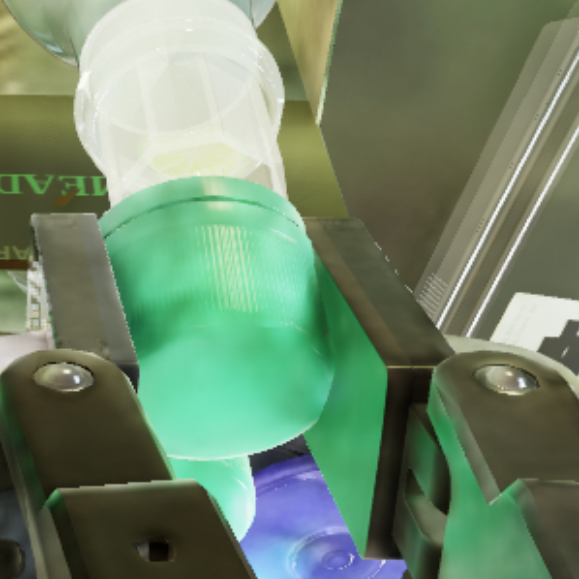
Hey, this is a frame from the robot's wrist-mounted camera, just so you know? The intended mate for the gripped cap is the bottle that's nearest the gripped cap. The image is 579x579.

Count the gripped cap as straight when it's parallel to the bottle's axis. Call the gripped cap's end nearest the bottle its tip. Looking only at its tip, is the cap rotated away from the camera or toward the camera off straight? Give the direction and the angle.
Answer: Toward the camera, 9°

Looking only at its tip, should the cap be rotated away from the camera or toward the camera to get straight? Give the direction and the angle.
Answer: Away from the camera, 9°

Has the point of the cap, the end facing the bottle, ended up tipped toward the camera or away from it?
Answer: Toward the camera

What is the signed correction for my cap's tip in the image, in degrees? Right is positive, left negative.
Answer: -2°

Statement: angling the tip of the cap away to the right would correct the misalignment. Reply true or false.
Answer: false

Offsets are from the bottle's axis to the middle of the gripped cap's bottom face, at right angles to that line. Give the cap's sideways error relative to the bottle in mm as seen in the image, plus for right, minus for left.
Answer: -1.7 mm

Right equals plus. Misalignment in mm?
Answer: -1.7 mm

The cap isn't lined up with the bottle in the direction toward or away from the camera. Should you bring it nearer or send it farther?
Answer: Nearer

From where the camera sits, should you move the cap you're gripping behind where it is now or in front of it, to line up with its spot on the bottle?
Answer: In front

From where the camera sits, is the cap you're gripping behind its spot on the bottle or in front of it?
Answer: Behind
